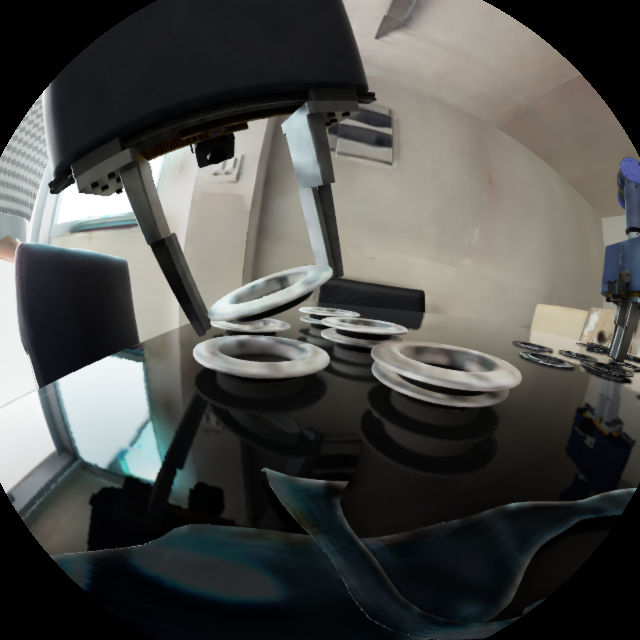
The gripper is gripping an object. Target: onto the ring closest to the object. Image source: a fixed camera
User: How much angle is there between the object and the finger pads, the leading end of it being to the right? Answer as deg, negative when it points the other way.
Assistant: 0
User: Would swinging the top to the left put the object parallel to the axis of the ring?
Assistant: No
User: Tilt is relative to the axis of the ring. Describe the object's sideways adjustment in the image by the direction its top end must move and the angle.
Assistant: Right, 24°
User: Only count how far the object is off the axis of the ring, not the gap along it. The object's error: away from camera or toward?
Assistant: Away from the camera.
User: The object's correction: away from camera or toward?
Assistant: Toward the camera.
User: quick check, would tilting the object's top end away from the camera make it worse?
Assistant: no
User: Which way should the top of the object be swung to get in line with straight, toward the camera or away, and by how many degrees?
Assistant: Away from the camera, 12°
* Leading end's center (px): [273, 301]
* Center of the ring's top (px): [261, 347]
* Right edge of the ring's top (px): [326, 350]
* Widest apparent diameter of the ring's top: 132 px
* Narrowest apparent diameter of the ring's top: 35 px
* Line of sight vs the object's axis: 75°
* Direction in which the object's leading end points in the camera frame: [0.28, 0.88, 0.38]
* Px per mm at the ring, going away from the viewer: 0.5
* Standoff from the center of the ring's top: 22 mm
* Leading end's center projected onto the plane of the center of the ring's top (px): [270, 343]
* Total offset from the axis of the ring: 10 mm
